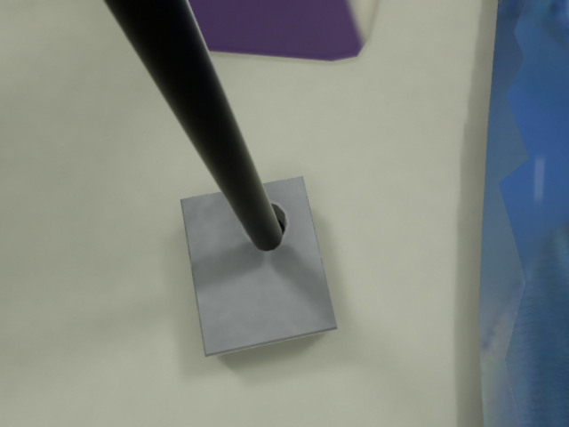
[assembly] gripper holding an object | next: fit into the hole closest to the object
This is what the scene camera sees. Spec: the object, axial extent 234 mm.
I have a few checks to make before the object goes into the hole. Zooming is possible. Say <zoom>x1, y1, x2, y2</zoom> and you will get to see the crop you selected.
<zoom>220, 200, 350, 330</zoom>
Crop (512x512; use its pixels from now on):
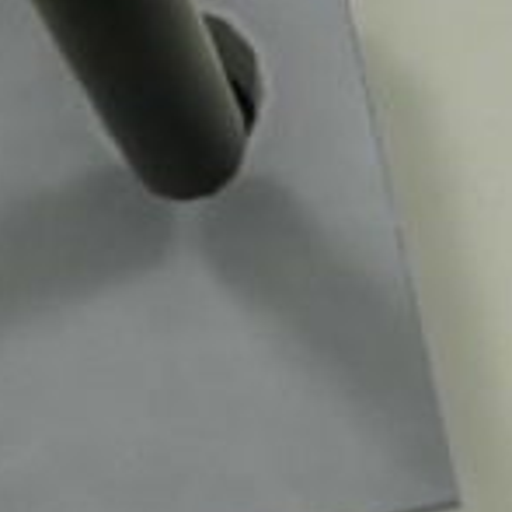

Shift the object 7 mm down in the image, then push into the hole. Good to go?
Not yet. That move goes the wrong way. Swing the object's tail end 8° right and 6° down in the image, pivoting on its bottom. Move the object 7 mm up in the image. Then guide it straight in.
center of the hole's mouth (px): (178, 88)
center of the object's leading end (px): (186, 142)
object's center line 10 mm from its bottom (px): (162, 95)
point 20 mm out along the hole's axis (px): (171, 16)

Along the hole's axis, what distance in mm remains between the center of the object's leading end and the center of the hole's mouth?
Unclear when looking along the axis: roughly 8 to 24 mm. A look from the side would help.
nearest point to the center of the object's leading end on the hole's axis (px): (174, 50)
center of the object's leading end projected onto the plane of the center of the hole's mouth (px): (189, 174)
